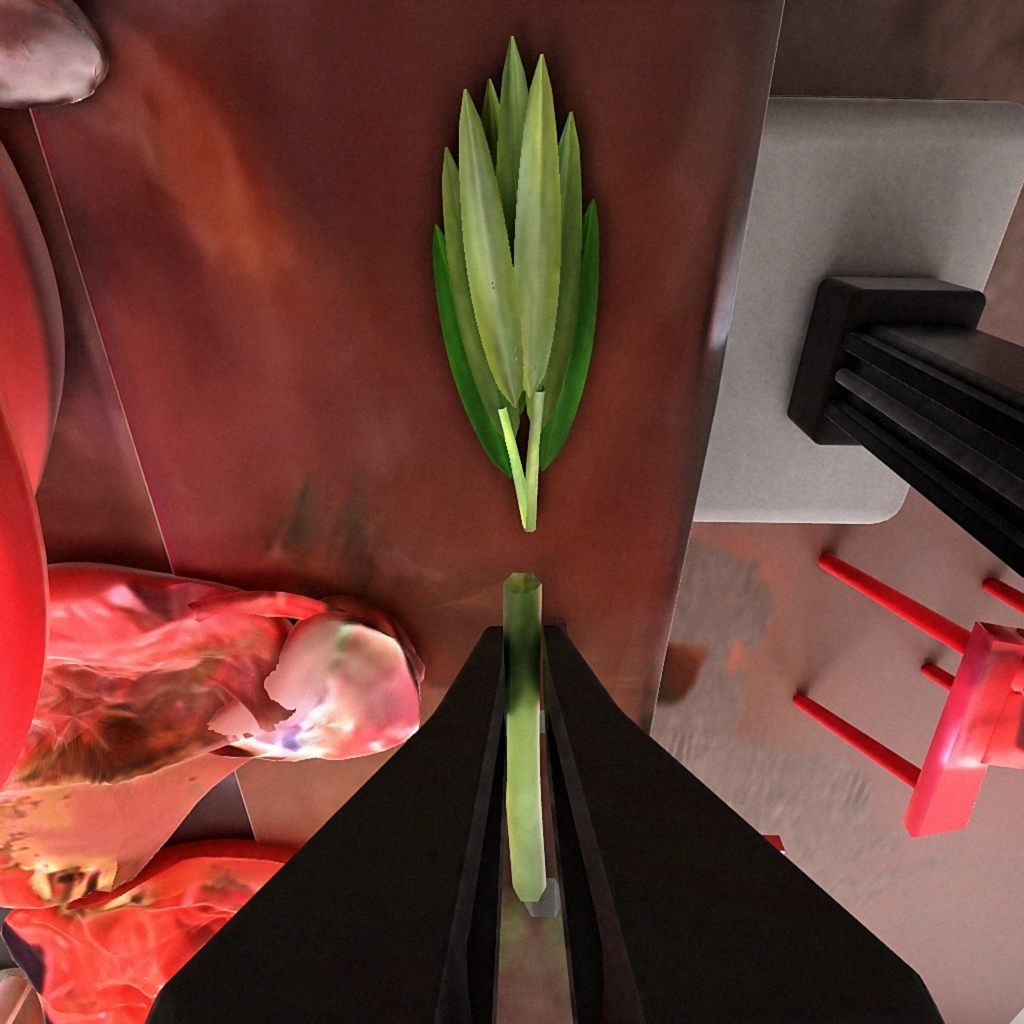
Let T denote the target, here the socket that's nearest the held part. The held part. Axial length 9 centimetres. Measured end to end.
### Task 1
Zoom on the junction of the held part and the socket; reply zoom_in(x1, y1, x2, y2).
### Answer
zoom_in(420, 780, 600, 960)
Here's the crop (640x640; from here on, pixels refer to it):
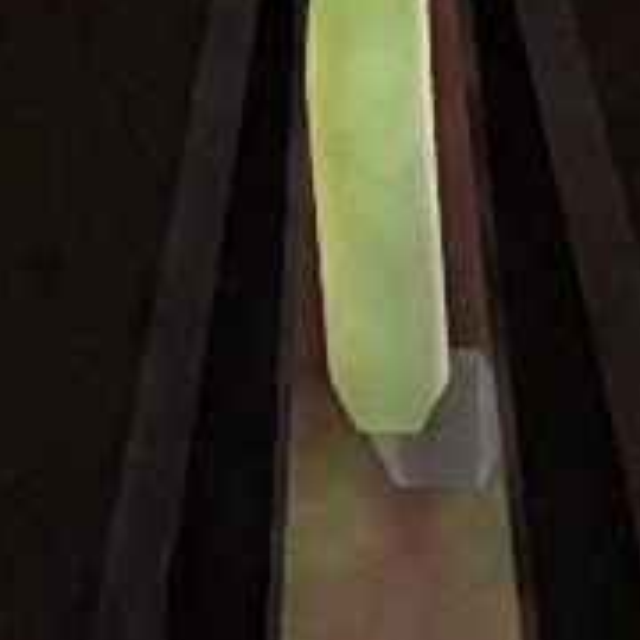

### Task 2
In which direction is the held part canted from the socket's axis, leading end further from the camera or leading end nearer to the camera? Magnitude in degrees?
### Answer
Further, 1°

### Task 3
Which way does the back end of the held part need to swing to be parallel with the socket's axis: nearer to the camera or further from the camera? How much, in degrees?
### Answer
Further, 1°

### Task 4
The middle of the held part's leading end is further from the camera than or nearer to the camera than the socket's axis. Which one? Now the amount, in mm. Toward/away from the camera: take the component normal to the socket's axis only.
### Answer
Nearer, 1.6 mm

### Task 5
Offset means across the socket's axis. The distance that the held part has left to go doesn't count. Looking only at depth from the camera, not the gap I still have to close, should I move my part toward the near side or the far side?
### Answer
Toward the far side.

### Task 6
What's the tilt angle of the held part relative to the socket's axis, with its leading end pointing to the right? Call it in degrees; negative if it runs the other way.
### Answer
0

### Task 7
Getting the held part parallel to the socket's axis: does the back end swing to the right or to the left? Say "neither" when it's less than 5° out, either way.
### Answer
neither

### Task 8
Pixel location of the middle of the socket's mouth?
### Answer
(438, 416)

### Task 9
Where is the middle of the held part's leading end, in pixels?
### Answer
(389, 378)

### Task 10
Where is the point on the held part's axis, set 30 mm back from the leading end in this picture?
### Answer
(382, 102)

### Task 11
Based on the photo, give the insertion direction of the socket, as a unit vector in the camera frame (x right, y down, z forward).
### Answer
[0.04, 0.87, 0.50]

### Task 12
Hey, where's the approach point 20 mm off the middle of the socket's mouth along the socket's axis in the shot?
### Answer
(435, 243)

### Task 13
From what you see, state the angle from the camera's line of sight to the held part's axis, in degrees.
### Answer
28°

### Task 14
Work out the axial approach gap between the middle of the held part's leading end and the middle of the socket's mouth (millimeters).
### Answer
7.6 mm

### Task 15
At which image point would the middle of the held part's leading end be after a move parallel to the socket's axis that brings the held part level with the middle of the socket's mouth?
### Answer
(391, 441)
